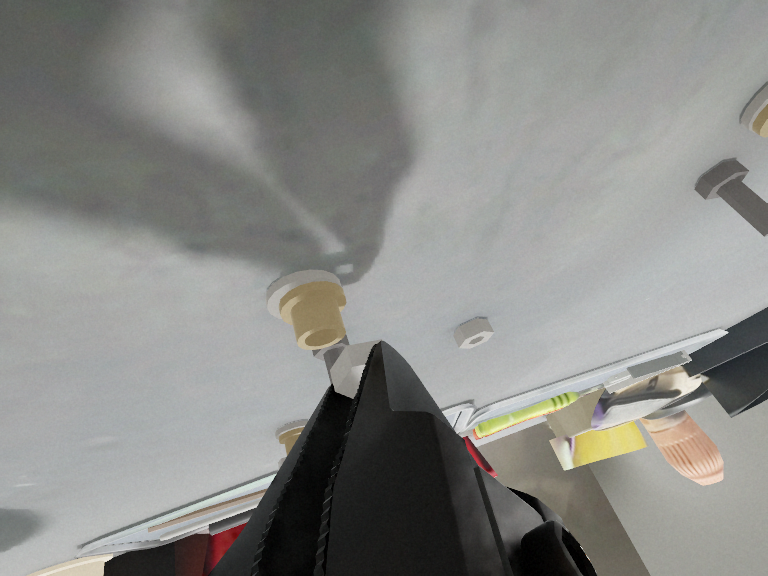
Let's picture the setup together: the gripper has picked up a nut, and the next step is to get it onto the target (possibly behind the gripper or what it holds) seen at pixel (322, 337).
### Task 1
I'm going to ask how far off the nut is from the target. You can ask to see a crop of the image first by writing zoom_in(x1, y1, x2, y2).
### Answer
zoom_in(230, 230, 430, 430)
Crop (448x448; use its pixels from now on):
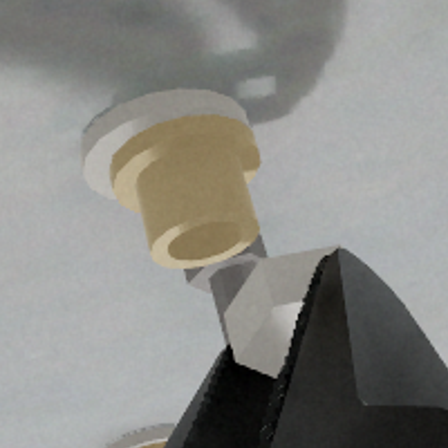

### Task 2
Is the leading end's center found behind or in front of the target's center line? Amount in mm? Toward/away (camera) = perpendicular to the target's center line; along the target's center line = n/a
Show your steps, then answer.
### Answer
Leading end at [300, 299], target at [206, 241]
Gap along the axis ≈ 8.5 mm
Pushed straight on, it lands at [273, 212]
Its miss has a component of 8.6 px toward the viewer
Scale that way ≈ 4.95 px/mm
Offset = 8.6 / 4.95 = 1.7 mm
So: 1.7 mm in front

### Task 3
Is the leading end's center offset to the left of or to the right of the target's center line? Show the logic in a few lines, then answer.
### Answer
Leading end at [300, 299], target at [206, 241]
Gap along the axis ≈ 8.5 mm
Pushed straight on, it lands at [273, 212]
Its miss has a component of 72.5 px to the right
Scale that way ≈ 11.37 px/mm
Offset = 72.5 / 11.37 = 6.4 mm
So: Right

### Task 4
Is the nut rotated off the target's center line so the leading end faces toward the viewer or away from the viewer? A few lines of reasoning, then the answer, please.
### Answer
If it were straight, the nut would be seen about 70° from end-on
It's seen about 50° from end-on
Its rear end leans 70 - 50 = 20° toward the viewer, so its leading end points away from the viewer
So: Away
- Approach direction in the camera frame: [-0.32, -0.81, 0.50]
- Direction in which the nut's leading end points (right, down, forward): [-0.27, -0.59, 0.76]
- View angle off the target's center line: 64 degrees
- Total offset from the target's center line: 6.6 mm
